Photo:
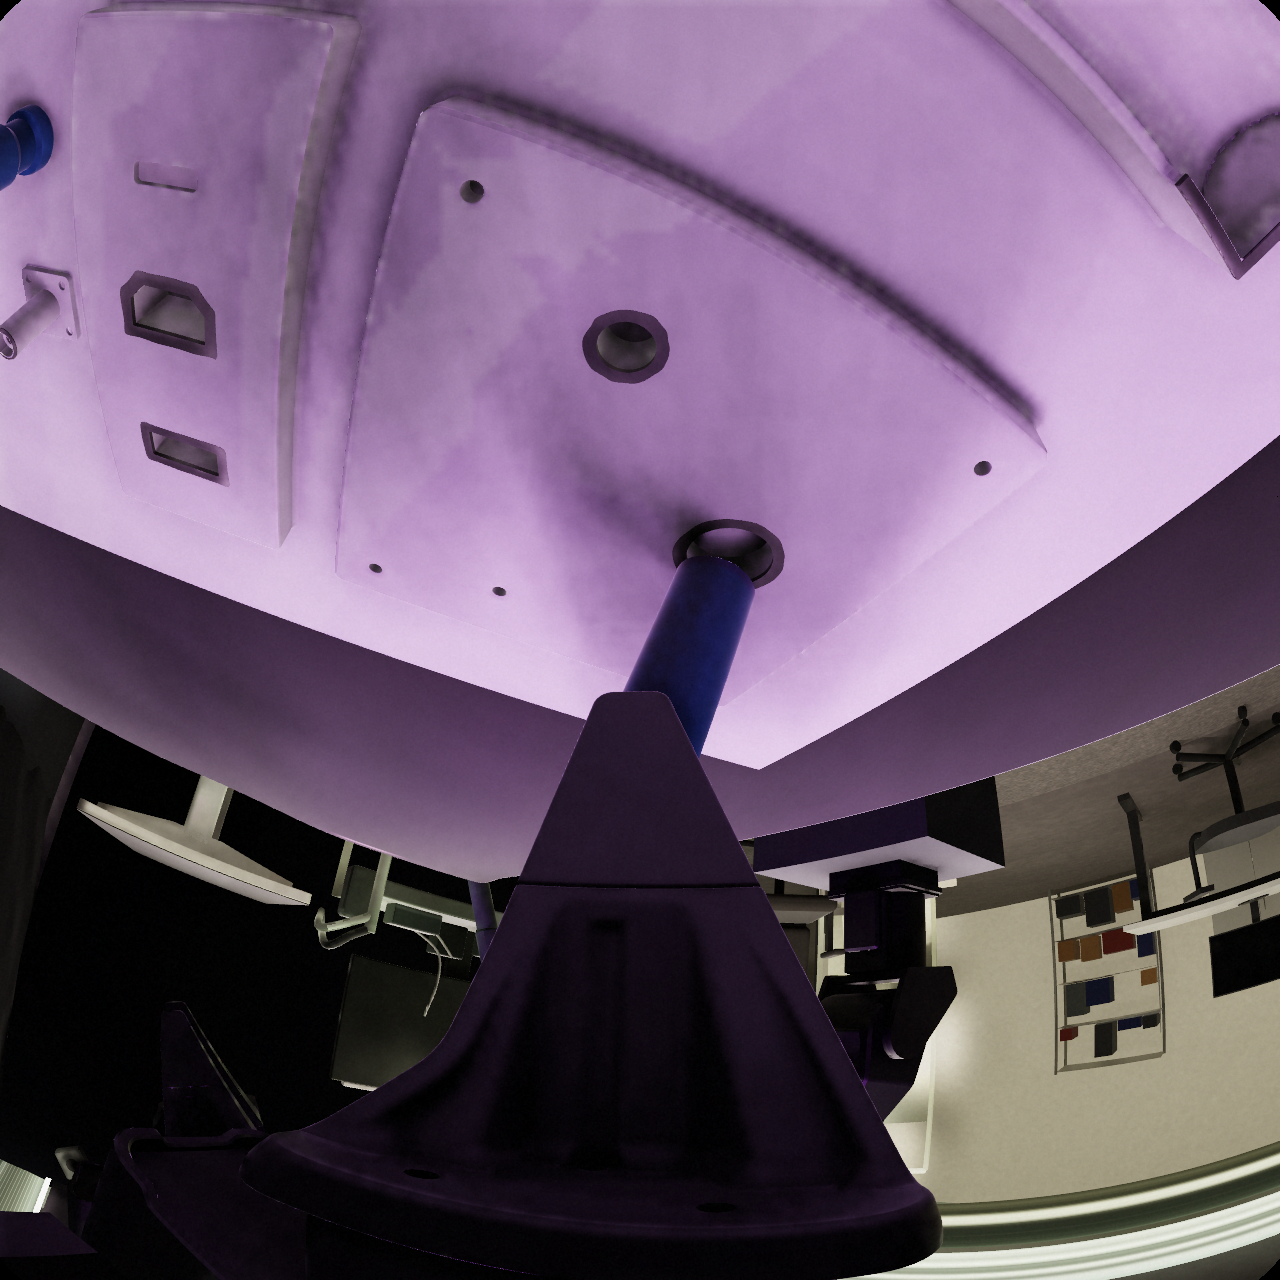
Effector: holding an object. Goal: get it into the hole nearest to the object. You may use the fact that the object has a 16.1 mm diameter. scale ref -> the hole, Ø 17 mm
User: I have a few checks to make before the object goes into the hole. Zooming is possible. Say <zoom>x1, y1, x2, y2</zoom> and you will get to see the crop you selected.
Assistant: <zoom>560, 490, 800, 730</zoom>
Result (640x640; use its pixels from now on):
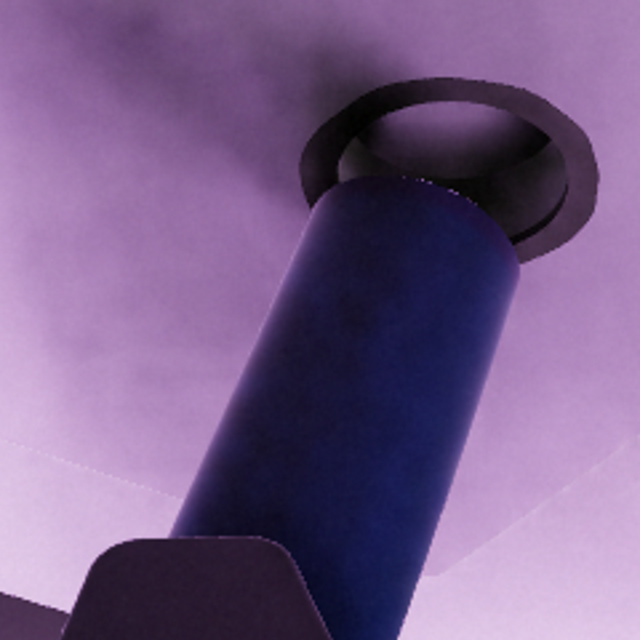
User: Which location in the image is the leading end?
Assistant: (415, 248)
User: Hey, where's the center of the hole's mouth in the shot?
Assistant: (453, 182)
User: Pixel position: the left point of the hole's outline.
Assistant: (336, 179)
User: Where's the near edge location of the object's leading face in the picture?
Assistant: (417, 173)
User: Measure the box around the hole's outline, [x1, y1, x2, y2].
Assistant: [337, 102, 568, 255]
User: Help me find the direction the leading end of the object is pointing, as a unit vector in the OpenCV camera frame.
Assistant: [0.35, -0.78, 0.52]
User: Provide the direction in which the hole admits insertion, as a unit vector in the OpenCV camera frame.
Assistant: [0.10, -0.83, 0.55]
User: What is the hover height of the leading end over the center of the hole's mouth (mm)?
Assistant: 4.3 mm
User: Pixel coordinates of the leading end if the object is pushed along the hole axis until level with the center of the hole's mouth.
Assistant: (417, 204)
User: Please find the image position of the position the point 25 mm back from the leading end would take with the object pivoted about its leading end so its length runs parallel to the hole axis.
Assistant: (403, 549)
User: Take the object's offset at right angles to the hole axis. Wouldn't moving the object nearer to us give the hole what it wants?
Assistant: Yes
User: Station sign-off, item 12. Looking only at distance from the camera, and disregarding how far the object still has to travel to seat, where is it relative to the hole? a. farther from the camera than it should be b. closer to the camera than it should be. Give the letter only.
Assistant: a
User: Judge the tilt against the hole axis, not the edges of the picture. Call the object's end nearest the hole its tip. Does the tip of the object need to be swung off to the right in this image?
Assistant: No.
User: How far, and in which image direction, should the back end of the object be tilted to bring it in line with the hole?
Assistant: 15° to the right
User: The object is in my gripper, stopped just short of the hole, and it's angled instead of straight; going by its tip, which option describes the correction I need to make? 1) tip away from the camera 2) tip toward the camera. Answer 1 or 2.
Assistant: 2
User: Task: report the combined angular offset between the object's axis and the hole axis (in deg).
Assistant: 15°
